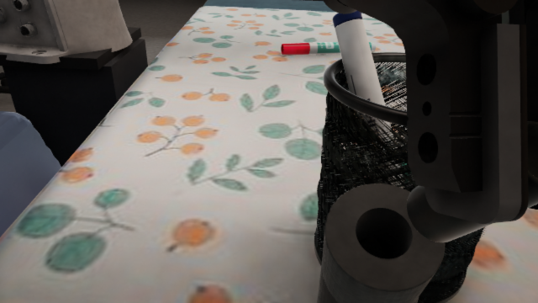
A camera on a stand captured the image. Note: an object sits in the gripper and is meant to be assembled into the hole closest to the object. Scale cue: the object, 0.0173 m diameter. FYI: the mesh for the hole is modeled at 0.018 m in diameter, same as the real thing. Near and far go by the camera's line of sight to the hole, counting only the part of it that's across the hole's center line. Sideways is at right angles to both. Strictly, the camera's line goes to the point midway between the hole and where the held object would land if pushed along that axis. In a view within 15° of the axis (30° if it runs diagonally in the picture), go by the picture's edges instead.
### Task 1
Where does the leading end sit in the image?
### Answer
(433, 212)
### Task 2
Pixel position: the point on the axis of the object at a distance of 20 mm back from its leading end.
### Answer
(480, 188)
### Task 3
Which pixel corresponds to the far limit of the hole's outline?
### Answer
(393, 210)
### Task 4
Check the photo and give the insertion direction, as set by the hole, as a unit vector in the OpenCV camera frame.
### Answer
[0.07, 0.60, 0.80]
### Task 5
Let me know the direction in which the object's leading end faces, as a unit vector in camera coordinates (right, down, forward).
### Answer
[-0.21, 0.43, 0.88]
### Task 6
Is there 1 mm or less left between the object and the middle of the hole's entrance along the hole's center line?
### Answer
no
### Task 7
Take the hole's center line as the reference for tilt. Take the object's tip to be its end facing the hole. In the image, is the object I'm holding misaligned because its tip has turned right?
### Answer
No
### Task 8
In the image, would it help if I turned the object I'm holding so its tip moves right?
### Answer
Yes
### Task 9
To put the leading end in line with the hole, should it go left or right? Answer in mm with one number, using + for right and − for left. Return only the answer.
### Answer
-10.9
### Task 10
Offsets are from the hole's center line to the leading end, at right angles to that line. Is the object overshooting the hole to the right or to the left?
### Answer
right
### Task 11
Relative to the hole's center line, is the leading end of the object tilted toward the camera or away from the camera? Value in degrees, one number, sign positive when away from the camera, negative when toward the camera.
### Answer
0
